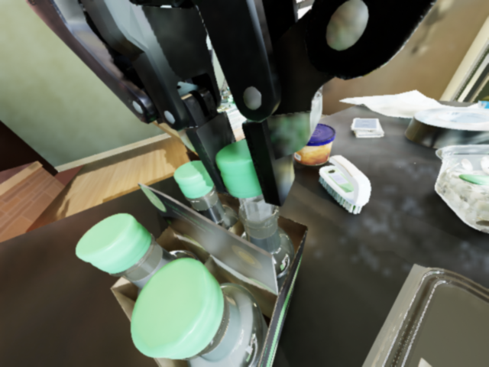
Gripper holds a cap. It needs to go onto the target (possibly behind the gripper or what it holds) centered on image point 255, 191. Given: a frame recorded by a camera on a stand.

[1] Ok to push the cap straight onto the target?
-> Not yet. Swing the cap's tail end 4 degrees to the right and 4 degrees nearer to the camera, pivoting on its lower end. Shift the cap 2 mm further from the camera. Then slide it straight on.
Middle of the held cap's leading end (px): [250, 181]
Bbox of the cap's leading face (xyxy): [227, 168, 275, 198]
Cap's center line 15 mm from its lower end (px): [243, 155]
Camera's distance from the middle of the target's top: 8.3 cm
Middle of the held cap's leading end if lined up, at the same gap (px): [253, 178]
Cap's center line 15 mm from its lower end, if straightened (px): [245, 156]
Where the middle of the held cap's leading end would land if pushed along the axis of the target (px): [252, 194]
